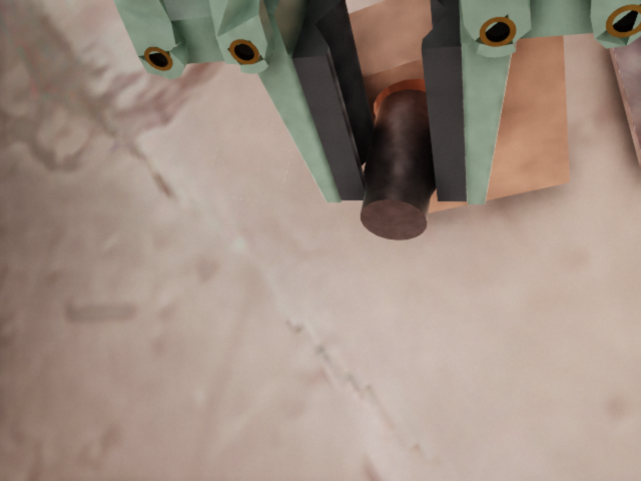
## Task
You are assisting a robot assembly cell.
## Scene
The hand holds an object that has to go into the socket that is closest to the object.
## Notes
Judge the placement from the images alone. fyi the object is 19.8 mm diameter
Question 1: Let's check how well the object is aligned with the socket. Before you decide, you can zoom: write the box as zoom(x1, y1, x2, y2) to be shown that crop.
zoom(260, 20, 520, 280)
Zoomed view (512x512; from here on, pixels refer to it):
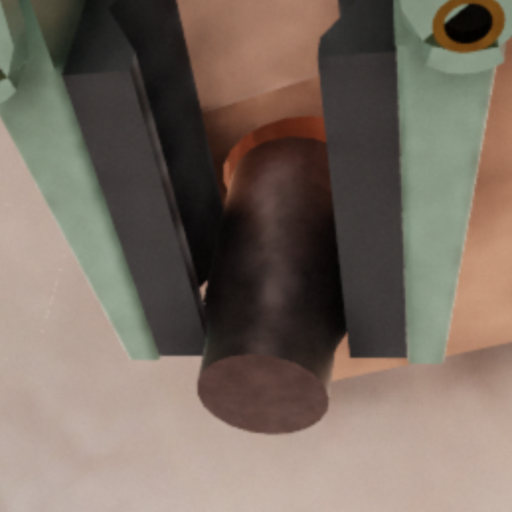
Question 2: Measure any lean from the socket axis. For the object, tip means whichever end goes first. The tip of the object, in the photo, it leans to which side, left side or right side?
right
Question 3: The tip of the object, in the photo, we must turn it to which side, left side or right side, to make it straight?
left
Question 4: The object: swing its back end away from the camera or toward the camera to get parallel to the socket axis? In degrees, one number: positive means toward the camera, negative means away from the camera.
-8
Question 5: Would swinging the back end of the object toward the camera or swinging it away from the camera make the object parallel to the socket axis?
Away
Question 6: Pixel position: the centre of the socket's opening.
(295, 168)
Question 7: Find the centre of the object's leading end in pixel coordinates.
(297, 190)
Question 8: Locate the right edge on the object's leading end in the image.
(367, 188)
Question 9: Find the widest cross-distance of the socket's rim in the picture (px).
147
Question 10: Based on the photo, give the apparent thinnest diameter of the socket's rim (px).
97
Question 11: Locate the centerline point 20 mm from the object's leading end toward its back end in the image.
(280, 291)
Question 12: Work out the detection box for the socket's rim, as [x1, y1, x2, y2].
[223, 116, 368, 215]
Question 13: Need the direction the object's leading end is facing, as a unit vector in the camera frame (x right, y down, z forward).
[0.21, -0.82, 0.54]
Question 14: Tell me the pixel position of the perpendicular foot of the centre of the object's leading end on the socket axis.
(297, 187)
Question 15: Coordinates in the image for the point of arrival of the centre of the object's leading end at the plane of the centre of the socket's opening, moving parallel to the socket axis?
(295, 171)
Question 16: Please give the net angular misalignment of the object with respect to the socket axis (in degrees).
14
